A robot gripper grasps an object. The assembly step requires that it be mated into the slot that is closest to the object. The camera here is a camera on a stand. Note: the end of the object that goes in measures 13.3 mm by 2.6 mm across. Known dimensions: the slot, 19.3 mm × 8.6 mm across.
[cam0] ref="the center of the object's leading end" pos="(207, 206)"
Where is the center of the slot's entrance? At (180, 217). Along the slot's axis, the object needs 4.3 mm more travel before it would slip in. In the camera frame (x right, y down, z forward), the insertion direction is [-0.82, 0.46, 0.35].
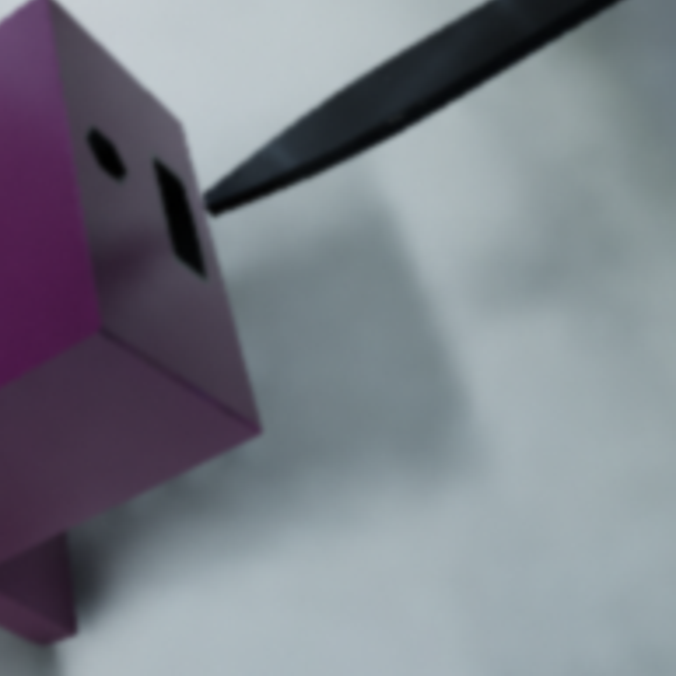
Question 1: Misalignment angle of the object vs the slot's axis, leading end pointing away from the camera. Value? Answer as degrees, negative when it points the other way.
1.6
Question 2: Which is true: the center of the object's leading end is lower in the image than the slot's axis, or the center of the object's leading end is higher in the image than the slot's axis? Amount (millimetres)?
Lower, 0.6 mm
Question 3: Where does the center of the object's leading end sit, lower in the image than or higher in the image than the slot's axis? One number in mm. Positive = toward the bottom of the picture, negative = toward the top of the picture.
0.6
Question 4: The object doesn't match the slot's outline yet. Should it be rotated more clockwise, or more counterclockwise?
It should be rotated more counterclockwise.
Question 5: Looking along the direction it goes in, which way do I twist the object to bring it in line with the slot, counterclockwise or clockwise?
Twist it 12.7° counterclockwise.
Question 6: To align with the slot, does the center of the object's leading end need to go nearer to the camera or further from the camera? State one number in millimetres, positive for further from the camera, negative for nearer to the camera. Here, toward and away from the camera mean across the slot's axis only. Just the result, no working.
-0.1
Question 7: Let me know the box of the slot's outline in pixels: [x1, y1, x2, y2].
[153, 160, 206, 276]
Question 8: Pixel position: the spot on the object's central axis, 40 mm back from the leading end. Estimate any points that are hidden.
(465, 51)
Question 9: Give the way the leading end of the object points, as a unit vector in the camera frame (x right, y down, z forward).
[-0.81, 0.45, 0.38]
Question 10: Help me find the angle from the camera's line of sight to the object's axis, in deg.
71.1°
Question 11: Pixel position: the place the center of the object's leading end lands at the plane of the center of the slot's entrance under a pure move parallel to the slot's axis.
(182, 221)
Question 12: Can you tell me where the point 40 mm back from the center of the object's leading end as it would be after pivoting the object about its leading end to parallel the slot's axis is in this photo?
(465, 50)
